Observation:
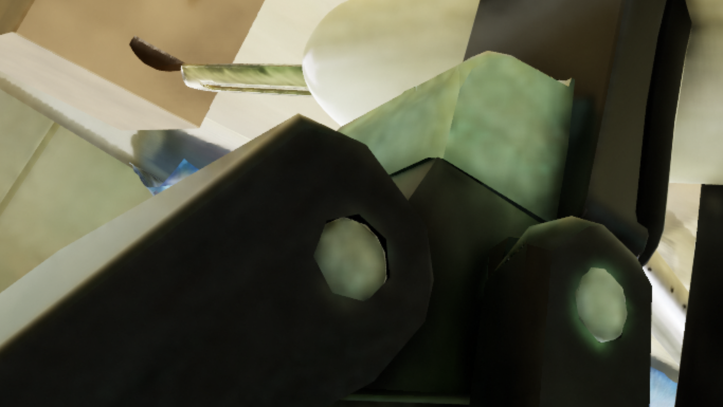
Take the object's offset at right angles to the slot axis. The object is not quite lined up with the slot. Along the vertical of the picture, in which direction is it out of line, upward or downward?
Downward

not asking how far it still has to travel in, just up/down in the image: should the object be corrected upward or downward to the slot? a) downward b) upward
b

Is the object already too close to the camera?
No

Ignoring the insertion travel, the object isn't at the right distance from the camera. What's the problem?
It's too far from the camera.
